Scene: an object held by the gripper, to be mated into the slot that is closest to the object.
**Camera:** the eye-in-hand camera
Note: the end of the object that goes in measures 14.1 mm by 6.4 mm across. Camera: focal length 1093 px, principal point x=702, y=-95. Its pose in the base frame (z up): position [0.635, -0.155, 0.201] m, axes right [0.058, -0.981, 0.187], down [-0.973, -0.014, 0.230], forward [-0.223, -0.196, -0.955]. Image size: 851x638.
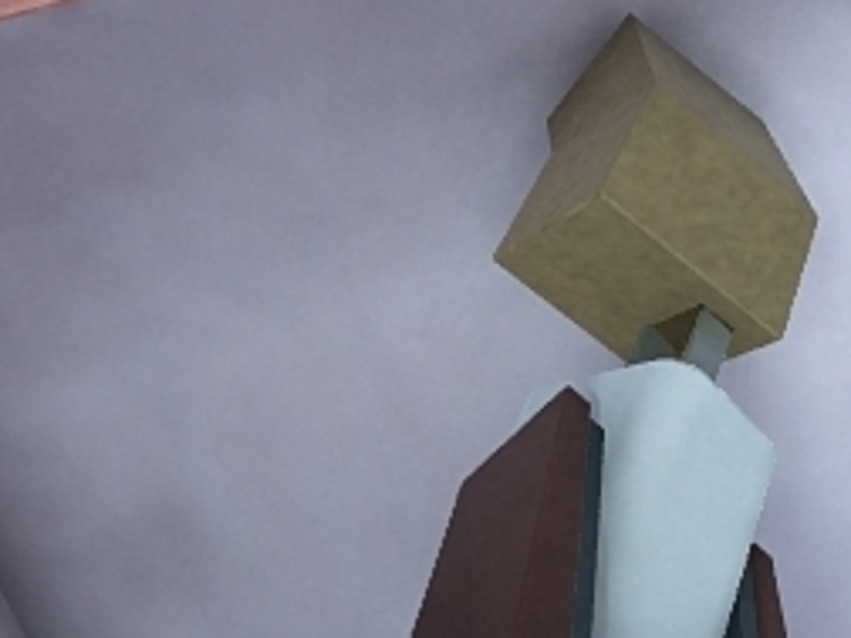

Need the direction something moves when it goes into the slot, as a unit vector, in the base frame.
[0.41, -0.45, -0.79]
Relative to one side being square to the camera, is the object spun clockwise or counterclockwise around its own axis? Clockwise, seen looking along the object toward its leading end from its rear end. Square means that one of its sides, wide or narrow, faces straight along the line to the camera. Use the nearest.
Clockwise
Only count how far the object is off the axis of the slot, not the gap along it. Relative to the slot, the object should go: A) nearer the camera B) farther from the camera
B
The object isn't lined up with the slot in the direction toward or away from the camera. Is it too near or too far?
Too near
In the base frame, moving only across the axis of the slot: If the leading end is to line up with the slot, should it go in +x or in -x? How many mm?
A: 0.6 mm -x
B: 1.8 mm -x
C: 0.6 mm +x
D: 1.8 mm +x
B
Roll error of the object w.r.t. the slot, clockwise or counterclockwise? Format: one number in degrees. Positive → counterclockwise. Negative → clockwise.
-9
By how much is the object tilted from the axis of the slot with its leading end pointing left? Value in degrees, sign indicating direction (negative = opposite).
-1
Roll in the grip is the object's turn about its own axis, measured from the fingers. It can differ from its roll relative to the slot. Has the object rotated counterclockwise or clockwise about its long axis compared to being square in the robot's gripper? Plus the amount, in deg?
Clockwise, 7 degrees
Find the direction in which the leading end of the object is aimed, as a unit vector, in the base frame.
[0.36, -0.47, -0.81]
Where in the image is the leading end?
x=687, y=329
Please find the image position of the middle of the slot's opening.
x=690, y=329
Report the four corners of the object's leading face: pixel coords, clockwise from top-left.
x=643, y=323, x=707, y=307, x=733, y=334, x=668, y=349
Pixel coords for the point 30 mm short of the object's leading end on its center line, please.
x=611, y=516
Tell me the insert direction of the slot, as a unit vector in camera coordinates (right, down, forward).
[0.32, -0.57, 0.75]
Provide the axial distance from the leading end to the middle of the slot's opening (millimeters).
1.3 mm
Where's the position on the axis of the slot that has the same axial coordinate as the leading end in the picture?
x=687, y=336
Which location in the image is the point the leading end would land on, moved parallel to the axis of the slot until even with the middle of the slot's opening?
x=690, y=322
